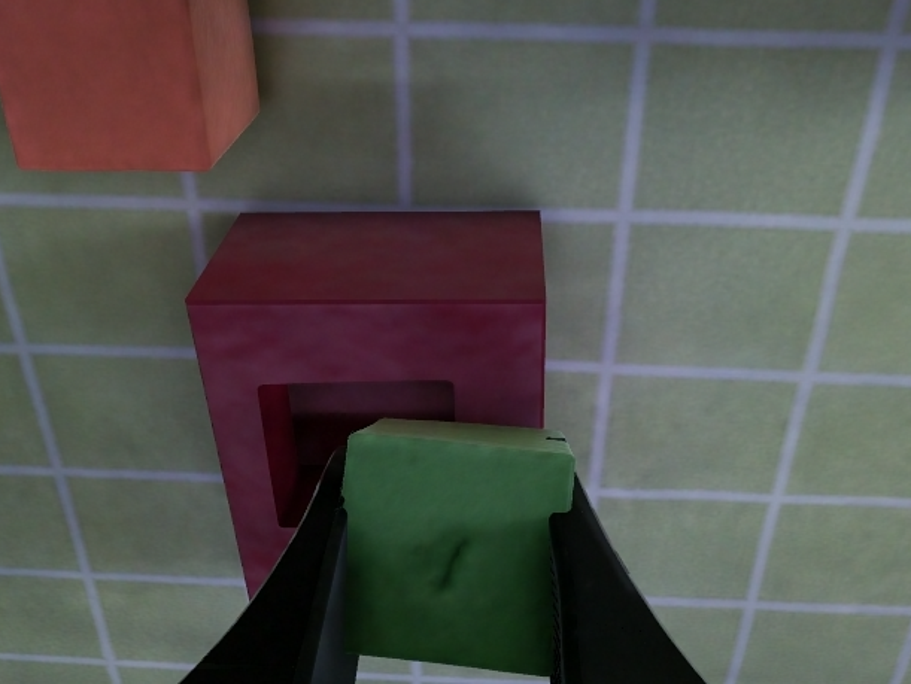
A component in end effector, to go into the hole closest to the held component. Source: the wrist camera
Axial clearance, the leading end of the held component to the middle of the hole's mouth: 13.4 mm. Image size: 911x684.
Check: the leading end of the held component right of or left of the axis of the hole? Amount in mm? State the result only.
21 mm right
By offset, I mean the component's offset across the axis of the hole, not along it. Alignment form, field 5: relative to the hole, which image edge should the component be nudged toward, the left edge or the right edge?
Left edge
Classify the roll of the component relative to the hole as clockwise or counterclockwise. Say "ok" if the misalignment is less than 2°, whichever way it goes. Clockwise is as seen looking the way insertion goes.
Clockwise
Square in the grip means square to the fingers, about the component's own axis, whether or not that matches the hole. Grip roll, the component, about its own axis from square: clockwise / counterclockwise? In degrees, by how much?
6.6° clockwise
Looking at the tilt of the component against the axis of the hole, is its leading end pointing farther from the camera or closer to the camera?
Farther
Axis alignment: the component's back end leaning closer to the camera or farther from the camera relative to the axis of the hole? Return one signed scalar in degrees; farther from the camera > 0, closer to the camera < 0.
-33.6
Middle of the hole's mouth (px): x=361, y=458
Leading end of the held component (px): x=461, y=513
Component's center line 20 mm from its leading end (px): x=456, y=532
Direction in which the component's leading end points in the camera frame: [0.04, 0.05, 1.00]
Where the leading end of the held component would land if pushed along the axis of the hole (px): x=464, y=468
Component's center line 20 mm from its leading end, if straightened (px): x=456, y=595
